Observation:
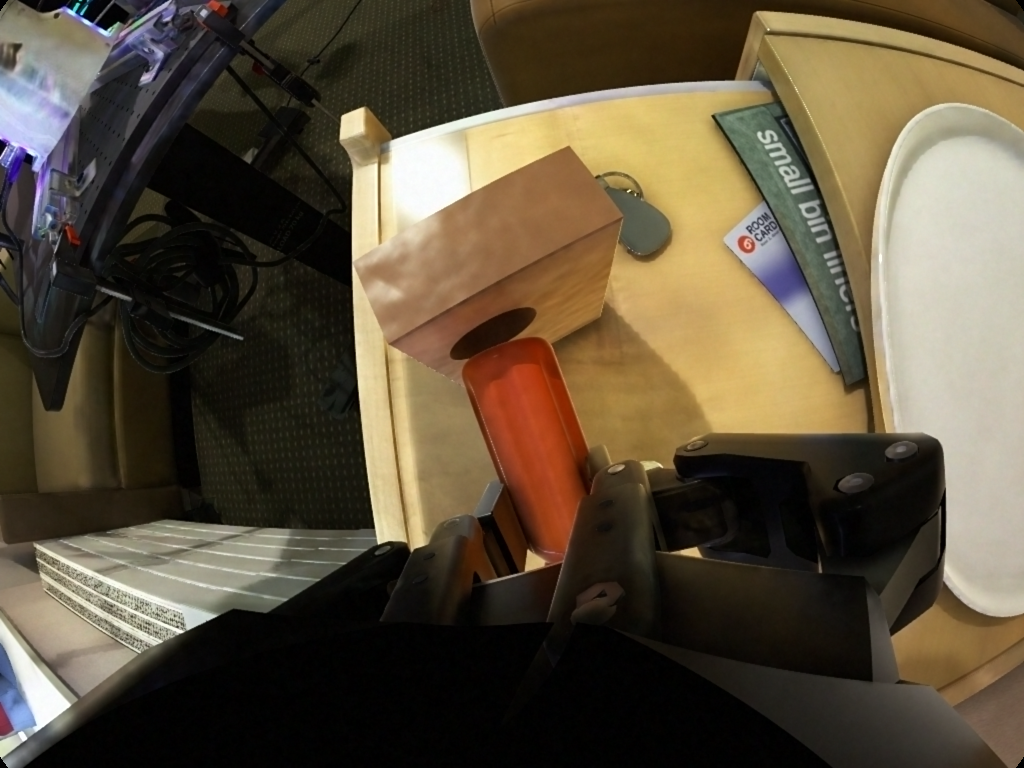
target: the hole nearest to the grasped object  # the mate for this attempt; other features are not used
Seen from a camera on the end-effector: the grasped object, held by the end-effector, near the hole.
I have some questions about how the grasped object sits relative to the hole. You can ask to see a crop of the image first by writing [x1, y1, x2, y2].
[360, 260, 690, 590]
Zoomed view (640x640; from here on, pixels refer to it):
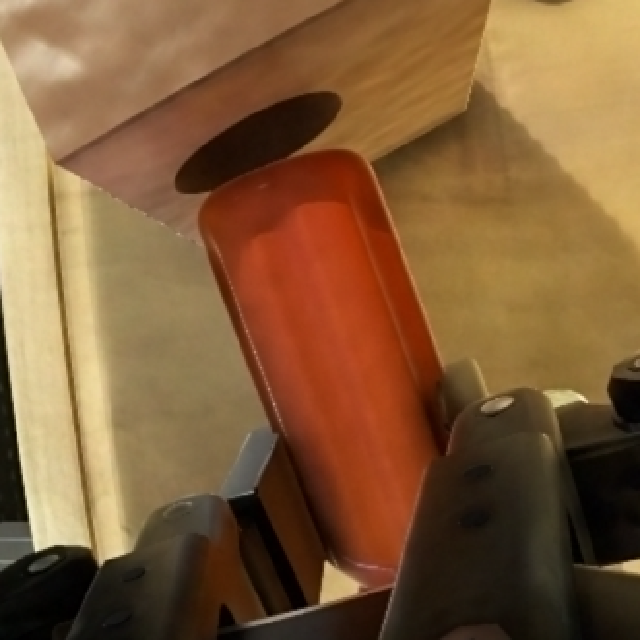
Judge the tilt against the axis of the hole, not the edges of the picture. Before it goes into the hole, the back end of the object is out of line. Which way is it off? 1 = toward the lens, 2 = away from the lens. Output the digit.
2
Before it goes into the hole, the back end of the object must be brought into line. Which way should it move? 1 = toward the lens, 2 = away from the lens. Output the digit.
1
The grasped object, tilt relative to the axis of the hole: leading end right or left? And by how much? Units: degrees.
right, 9°
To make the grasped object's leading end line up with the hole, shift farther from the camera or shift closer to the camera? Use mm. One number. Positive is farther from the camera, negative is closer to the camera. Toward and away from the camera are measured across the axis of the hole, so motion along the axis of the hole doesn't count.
+3
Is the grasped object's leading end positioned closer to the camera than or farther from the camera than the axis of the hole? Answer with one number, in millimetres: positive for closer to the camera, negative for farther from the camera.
+3
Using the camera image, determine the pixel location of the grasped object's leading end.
(275,173)
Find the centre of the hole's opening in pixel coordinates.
(259,145)
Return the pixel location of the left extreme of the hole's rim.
(176,190)
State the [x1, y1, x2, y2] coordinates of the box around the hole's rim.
[174, 91, 342, 193]
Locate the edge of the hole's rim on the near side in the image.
(244,117)
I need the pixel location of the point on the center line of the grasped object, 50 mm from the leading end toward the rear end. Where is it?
(377,459)
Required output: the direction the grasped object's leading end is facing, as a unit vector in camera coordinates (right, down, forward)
[-0.33, -0.94, 0.08]
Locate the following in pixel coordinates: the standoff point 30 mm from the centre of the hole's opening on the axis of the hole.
(343,299)
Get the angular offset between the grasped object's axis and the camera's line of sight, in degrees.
81°
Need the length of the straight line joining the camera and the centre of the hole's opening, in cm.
14.5 cm
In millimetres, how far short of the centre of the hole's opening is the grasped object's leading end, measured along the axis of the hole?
7 mm
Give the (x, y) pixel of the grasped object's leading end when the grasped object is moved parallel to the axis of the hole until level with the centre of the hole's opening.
(257,139)
